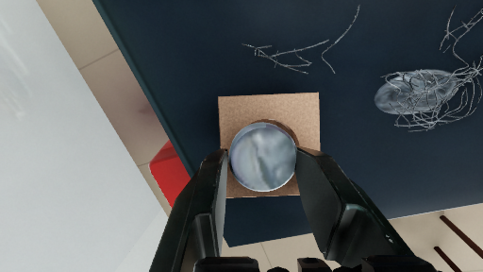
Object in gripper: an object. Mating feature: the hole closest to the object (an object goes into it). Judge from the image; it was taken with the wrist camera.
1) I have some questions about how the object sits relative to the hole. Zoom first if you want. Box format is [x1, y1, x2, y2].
[200, 90, 340, 230]
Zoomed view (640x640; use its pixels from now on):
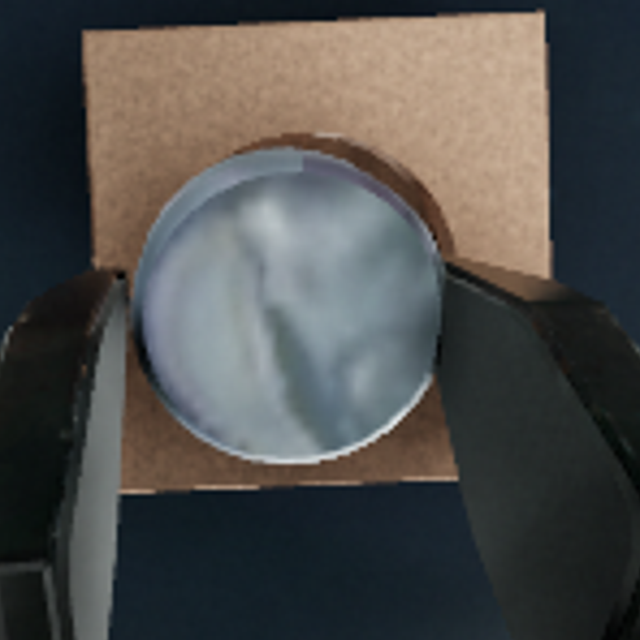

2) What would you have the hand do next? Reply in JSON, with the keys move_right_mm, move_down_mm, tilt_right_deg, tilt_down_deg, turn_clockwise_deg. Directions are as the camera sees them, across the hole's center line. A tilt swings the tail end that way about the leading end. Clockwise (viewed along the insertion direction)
{"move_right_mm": 4.3, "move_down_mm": -0.3, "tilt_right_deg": 0, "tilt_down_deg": -7, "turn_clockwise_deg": 0}

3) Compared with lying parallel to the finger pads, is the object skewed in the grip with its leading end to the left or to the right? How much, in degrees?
0°

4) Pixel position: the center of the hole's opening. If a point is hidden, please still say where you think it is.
[308, 281]

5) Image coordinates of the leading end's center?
[280, 288]

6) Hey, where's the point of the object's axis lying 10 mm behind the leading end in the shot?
[288, 310]

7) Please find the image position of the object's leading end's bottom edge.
[277, 423]

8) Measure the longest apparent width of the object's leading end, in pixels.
287 px

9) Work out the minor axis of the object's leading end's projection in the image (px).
273 px

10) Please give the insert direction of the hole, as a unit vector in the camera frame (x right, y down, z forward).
[0.00, -0.05, 1.00]

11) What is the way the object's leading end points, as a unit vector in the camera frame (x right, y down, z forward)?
[0.00, -0.17, 0.99]

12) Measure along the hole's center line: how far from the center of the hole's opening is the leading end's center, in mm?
Hard to tell when looking along the axis: probably 0 to 12 mm. A look from the side would settle it.

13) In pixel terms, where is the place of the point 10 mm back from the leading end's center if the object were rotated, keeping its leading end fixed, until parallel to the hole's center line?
[289, 300]

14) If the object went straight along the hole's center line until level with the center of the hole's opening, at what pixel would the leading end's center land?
[276, 283]
